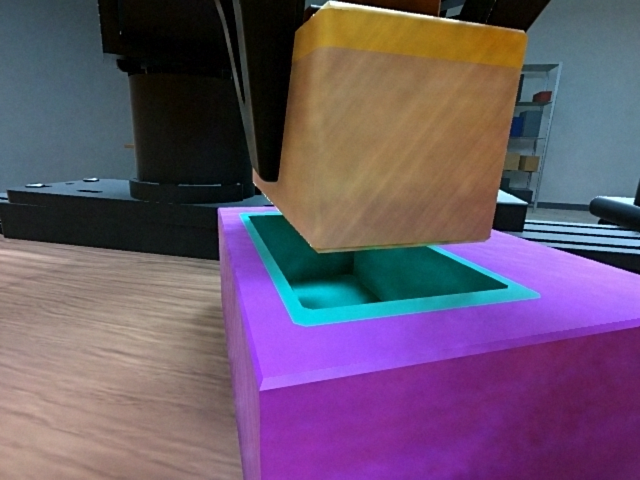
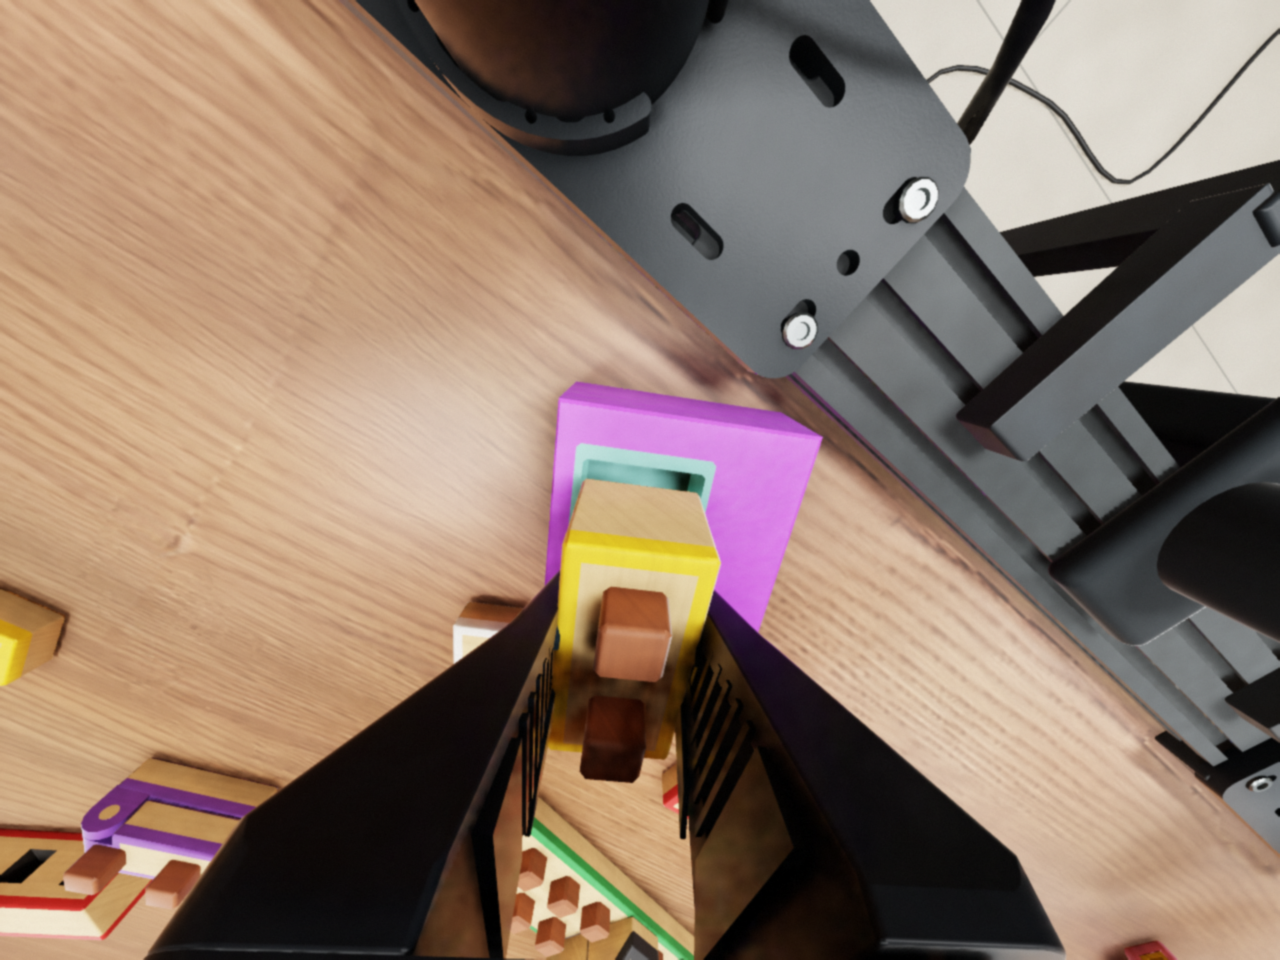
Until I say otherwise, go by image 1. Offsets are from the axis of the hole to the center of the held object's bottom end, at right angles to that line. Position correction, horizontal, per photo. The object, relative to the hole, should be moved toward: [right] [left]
Right
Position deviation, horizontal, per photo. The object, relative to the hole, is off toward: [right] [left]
Left
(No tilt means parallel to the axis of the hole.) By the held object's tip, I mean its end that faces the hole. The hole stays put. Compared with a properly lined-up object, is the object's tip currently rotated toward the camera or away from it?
The tip is rotated 2° away from the camera.
